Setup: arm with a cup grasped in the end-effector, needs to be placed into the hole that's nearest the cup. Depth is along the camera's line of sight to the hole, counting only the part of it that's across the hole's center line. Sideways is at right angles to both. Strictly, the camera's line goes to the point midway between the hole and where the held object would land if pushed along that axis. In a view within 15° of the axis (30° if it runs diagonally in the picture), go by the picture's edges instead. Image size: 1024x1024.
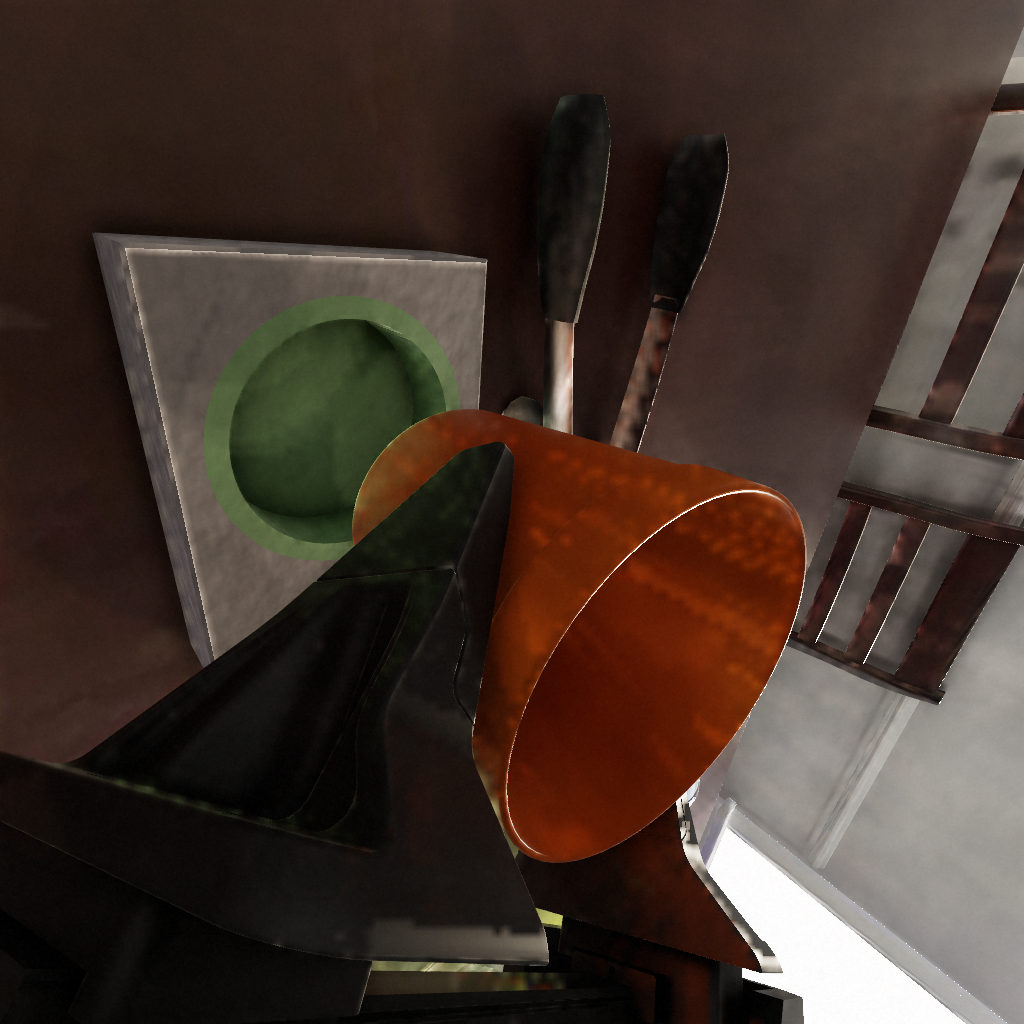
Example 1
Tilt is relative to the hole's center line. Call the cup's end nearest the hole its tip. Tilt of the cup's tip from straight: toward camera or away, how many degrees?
Away, 8°

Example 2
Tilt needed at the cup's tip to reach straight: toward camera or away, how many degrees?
Toward, 8°

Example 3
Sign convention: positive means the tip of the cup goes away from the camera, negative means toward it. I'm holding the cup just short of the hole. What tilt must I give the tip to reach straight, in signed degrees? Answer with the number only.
-8

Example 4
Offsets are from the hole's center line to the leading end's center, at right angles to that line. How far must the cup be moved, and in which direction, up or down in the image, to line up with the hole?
2 mm up

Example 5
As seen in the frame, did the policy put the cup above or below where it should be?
Below

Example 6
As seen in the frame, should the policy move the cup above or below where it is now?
Above

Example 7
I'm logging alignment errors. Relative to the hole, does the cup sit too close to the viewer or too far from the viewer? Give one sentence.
It sits too far from the viewer.
